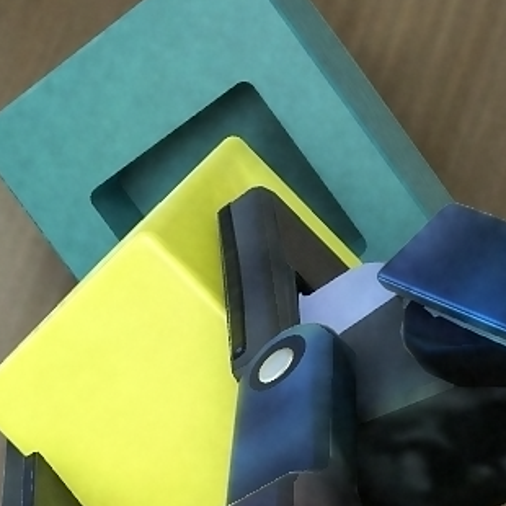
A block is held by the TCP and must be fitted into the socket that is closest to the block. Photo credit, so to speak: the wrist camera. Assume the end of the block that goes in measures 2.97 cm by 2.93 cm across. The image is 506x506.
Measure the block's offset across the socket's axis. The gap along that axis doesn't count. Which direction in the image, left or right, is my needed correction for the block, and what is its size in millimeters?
Left, 3.3 mm
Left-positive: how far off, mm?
-3.3 mm
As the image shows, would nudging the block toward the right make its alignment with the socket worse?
Yes
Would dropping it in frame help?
No
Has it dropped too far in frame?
Yes
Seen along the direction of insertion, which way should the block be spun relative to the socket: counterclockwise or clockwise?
It should be spun clockwise.
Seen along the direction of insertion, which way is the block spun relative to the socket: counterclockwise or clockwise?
It's spun counterclockwise.
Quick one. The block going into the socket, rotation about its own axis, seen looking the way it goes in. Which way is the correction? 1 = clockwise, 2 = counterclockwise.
1
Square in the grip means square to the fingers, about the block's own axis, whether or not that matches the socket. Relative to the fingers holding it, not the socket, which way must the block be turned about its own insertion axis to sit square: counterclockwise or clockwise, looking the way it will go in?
Clockwise
